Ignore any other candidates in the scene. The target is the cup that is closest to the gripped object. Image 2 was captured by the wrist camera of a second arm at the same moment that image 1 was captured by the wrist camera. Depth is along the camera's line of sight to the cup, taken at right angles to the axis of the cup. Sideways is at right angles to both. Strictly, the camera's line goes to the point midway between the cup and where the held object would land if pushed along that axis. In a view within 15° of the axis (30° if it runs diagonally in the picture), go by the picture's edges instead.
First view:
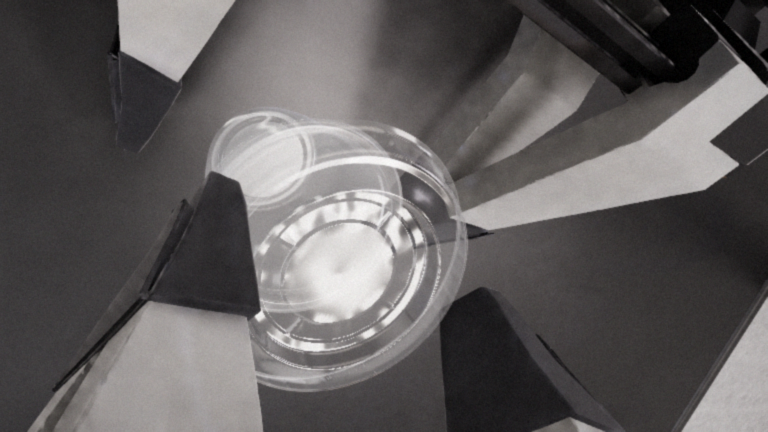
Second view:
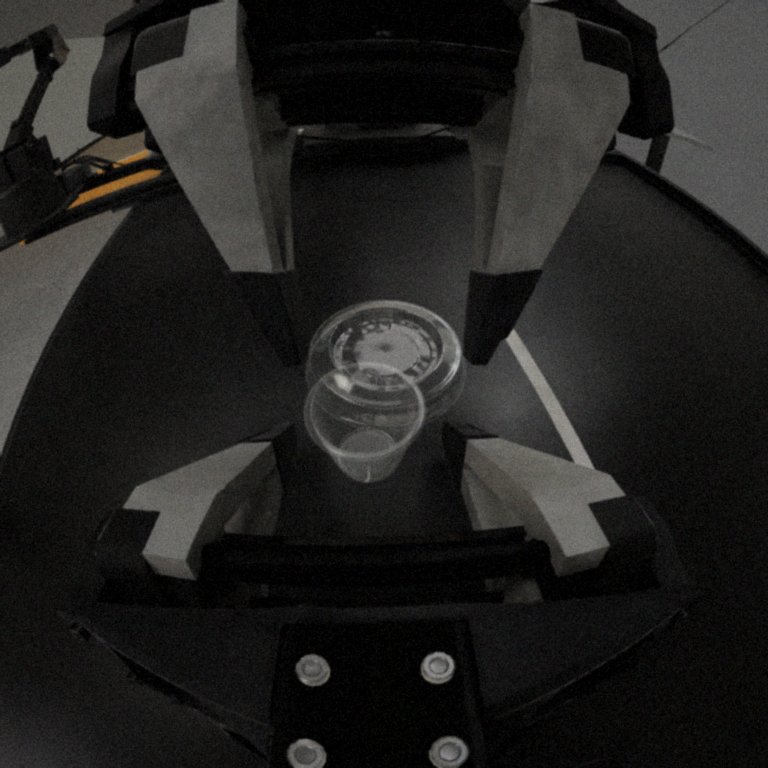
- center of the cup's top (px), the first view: (306, 223)
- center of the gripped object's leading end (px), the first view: (330, 258)
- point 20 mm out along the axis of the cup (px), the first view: (339, 274)
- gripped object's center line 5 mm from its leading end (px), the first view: (340, 274)
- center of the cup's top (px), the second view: (364, 405)
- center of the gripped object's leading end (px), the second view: (386, 363)
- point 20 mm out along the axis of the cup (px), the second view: (361, 367)
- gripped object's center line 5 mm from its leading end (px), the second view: (386, 351)
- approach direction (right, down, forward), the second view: [0.01, 0.64, 0.76]
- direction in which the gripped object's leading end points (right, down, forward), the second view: [0.00, 0.65, 0.76]
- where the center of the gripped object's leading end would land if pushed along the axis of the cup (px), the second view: (386, 415)
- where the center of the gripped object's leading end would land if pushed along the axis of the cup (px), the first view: (285, 191)
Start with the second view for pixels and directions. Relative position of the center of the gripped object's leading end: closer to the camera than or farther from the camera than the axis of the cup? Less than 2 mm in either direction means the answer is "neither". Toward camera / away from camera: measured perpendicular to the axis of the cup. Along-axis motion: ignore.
closer
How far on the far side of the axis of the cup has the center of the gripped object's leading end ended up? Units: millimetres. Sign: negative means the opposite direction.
-4.9
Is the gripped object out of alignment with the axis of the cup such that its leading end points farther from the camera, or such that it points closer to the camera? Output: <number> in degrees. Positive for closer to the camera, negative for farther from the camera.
0
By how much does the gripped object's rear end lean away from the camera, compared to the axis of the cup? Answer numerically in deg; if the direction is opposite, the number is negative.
0
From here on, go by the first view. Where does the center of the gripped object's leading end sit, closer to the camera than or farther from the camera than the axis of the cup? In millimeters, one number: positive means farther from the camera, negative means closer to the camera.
-9.0
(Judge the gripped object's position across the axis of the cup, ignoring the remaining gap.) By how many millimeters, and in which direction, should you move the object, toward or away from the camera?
9.0 mm away from the camera
